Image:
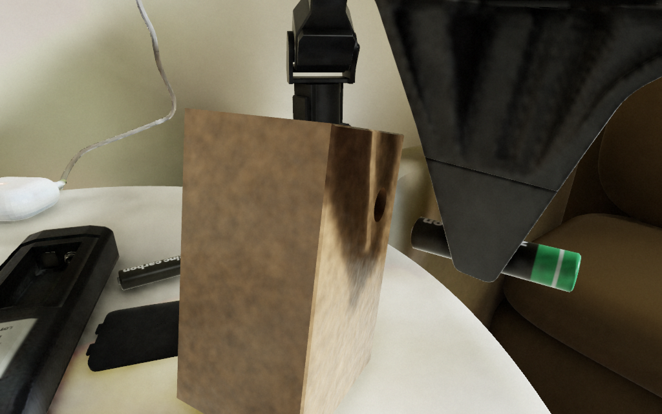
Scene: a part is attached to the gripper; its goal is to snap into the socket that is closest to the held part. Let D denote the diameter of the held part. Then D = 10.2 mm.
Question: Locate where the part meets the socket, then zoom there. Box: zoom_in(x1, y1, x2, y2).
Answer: zoom_in(350, 130, 600, 380)
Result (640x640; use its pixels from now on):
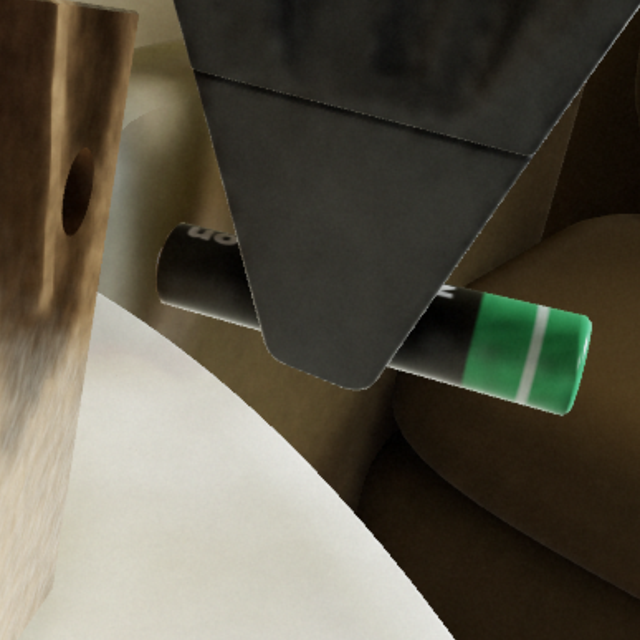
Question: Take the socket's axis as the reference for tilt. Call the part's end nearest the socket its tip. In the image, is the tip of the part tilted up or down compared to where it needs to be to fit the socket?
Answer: up
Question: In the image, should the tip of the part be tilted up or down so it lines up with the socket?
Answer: down
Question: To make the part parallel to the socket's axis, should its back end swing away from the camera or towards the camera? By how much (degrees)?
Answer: 6° away
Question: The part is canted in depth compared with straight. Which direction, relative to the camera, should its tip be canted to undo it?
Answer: Toward the camera
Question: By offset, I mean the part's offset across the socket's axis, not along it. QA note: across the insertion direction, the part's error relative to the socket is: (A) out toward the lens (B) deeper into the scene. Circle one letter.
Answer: B
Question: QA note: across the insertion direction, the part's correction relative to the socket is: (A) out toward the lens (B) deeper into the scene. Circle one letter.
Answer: A
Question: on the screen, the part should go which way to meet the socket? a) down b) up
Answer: b
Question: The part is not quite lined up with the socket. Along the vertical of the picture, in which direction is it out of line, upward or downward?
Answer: Downward
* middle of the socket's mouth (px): (78, 192)
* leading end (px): (161, 259)
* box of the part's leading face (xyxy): [145, 220, 176, 298]
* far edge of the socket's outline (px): (90, 195)
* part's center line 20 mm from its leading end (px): (328, 302)
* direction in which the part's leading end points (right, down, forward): [-0.83, -0.21, 0.52]
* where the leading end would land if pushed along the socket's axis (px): (81, 242)
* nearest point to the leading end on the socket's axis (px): (162, 208)
